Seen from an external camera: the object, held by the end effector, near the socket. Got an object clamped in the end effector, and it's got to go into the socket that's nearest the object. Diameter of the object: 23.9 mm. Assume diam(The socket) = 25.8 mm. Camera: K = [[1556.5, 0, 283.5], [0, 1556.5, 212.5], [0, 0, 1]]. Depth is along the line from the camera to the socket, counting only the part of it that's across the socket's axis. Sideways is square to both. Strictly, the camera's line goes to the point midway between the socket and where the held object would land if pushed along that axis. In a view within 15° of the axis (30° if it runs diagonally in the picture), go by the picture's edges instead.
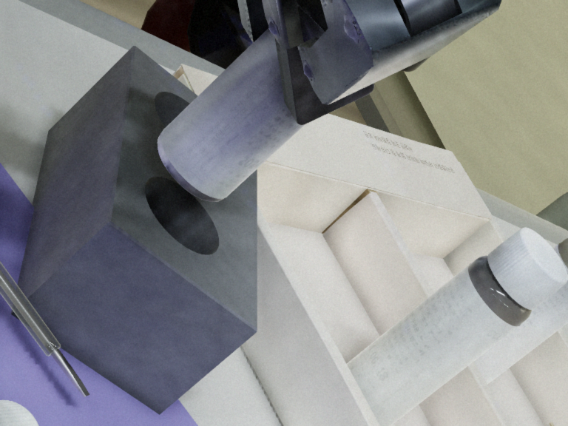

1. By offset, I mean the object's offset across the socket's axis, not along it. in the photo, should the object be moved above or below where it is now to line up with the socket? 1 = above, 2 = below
2
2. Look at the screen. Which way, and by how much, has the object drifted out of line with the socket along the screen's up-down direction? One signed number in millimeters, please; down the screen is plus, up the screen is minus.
-8 mm
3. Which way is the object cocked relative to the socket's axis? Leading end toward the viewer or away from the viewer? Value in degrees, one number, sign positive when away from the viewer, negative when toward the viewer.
+0.2
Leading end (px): [188, 169]
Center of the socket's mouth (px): [182, 215]
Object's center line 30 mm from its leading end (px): [267, 95]
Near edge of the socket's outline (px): [166, 230]
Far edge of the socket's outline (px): [197, 200]
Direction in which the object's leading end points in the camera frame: [-0.68, 0.61, 0.40]
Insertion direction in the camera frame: [-0.69, 0.61, 0.39]
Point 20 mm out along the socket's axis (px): [234, 167]
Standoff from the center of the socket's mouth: 9 mm
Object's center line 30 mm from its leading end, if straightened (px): [267, 95]
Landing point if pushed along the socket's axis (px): [165, 191]
